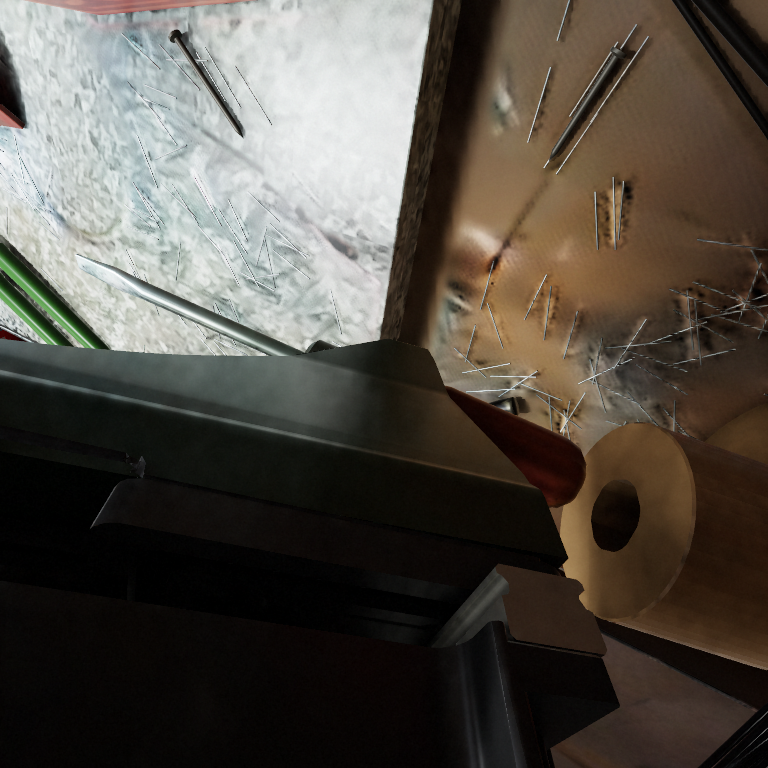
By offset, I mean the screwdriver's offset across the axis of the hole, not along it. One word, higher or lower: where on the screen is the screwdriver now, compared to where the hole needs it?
higher

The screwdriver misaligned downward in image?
No

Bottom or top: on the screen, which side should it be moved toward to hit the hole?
bottom

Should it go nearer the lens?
No

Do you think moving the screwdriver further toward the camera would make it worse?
Yes

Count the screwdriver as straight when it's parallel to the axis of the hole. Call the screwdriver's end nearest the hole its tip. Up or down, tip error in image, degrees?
Down 6°

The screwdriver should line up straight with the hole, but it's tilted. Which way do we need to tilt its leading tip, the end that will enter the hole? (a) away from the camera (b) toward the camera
a

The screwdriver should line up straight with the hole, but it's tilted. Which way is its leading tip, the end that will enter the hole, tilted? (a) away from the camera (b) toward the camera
b

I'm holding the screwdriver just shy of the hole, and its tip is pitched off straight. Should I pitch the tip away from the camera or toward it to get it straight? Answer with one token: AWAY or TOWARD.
AWAY
